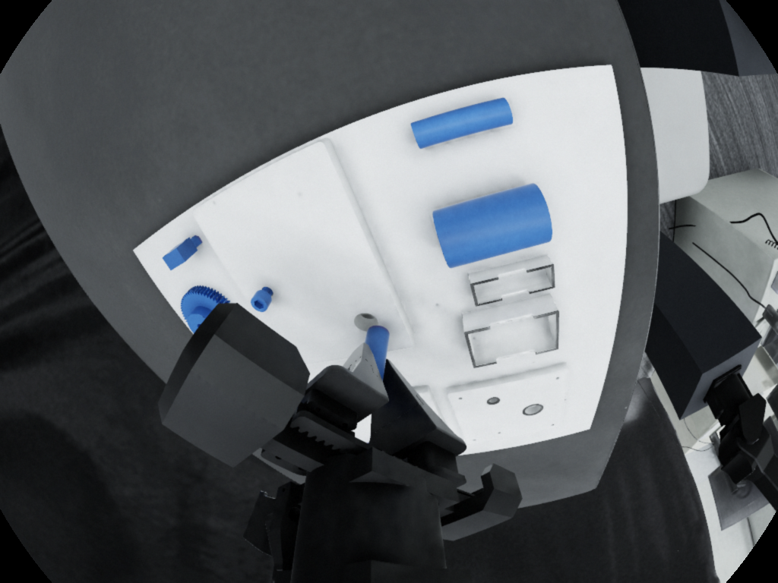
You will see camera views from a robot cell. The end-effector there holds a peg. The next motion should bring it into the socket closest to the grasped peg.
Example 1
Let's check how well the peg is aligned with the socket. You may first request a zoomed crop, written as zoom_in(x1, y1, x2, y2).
zoom_in(350, 290, 450, 390)
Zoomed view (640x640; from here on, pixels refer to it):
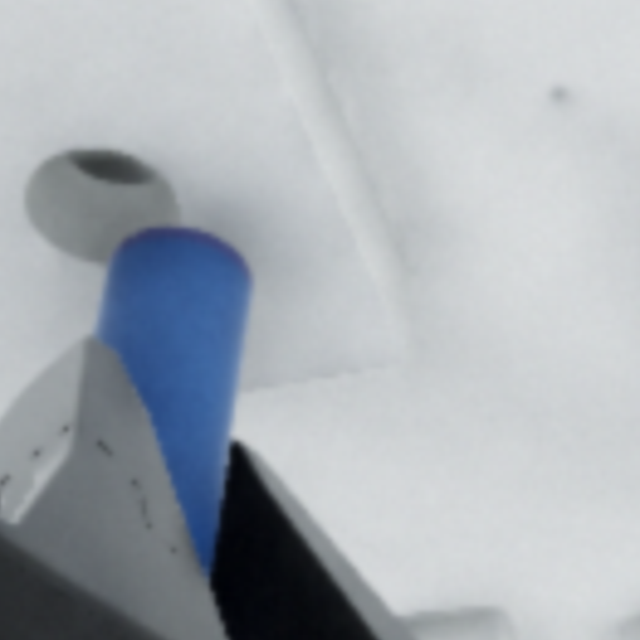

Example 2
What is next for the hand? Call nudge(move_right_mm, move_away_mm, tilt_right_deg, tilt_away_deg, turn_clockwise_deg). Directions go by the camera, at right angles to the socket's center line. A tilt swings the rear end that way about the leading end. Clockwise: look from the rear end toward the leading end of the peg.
nudge(-9.9, -5.8, 1, 1, 0)
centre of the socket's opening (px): (101, 209)
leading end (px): (180, 277)
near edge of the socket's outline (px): (113, 151)
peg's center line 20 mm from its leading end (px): (153, 410)
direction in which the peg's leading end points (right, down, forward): [0.11, -0.58, 0.81]
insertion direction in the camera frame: [0.10, -0.59, 0.80]
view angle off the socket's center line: 43 deg
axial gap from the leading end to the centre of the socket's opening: 1.9 mm
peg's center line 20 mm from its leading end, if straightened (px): (155, 412)
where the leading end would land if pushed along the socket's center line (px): (183, 265)
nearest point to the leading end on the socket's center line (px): (99, 220)
